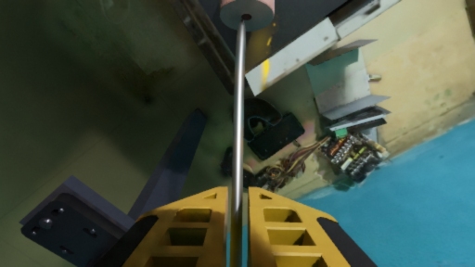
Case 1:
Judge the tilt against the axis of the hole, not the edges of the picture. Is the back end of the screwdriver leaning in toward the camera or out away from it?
toward
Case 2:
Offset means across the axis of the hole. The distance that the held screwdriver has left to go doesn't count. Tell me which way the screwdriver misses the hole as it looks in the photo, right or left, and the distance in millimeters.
Left, 2.4 millimeters
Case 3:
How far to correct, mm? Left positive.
-2.4 mm
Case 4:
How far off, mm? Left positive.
2.4 mm
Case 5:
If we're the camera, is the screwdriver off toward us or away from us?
toward us
